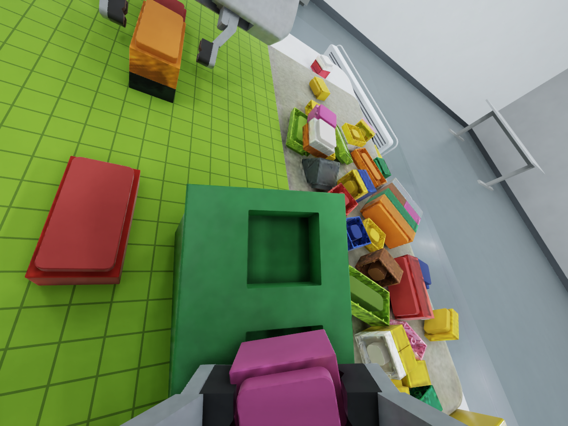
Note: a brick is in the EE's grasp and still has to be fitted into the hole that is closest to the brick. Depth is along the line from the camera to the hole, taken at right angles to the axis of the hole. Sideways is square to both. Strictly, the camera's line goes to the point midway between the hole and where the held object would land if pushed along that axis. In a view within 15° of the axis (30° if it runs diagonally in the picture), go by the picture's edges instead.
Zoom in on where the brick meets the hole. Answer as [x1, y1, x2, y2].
[190, 266, 350, 426]
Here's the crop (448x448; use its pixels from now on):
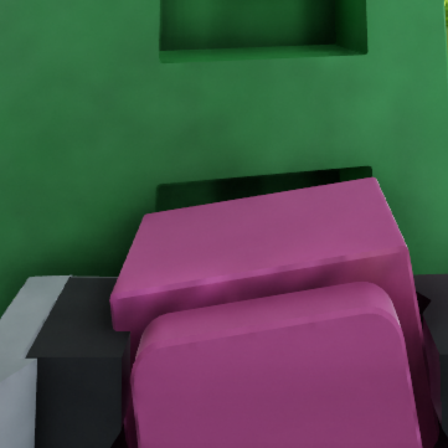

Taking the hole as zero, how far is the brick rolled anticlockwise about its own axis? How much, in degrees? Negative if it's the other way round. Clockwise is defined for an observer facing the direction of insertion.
+9

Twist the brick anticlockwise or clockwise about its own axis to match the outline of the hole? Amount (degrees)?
Clockwise, 9°

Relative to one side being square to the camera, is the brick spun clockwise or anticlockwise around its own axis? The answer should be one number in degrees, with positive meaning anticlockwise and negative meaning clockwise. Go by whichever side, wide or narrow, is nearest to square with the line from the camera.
+7

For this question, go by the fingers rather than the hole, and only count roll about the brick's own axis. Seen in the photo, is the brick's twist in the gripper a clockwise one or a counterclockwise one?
It's a counterclockwise twist.

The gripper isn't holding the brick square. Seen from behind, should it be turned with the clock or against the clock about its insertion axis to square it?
It should be turned with the clock.

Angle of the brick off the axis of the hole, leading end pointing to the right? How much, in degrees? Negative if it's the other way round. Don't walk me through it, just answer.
+14

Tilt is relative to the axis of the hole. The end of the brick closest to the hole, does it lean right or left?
It leans right.

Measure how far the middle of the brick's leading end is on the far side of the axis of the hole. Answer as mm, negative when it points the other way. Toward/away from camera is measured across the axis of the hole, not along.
-0.3

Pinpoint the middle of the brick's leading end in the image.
(278, 320)

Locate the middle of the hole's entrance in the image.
(269, 298)

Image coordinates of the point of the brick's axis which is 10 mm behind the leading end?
(280, 374)

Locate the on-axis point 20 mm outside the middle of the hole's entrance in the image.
(314, 390)

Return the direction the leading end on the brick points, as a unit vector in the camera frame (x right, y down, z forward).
[0.00, 0.12, 0.99]

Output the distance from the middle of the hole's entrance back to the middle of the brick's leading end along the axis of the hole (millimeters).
6.0 mm

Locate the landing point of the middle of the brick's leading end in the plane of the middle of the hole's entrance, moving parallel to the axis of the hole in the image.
(267, 298)
